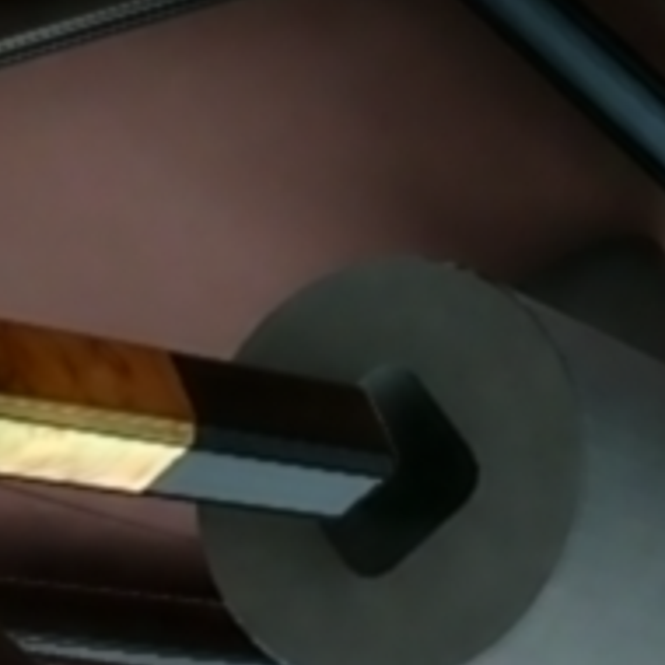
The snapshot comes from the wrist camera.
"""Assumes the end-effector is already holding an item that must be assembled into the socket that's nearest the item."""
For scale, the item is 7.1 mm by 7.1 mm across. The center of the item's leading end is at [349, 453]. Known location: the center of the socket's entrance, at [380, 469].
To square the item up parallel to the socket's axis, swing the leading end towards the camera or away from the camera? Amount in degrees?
Away, 11.8 degrees
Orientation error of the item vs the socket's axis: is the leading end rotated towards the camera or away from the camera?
Towards
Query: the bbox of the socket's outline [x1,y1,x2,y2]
[273, 347, 493, 594]
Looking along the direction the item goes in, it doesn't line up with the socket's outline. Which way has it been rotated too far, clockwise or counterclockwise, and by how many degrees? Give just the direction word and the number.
clockwise 8.6
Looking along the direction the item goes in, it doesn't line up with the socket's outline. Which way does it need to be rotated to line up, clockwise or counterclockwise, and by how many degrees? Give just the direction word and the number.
counterclockwise 8.6
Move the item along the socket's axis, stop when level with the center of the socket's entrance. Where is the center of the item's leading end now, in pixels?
[422, 478]
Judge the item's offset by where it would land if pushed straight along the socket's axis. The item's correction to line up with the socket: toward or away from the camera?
Away
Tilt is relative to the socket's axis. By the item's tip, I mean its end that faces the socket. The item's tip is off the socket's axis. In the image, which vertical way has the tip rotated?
Up
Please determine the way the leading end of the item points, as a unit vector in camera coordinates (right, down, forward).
[0.72, 0.19, 0.67]
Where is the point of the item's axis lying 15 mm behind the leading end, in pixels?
[181, 426]
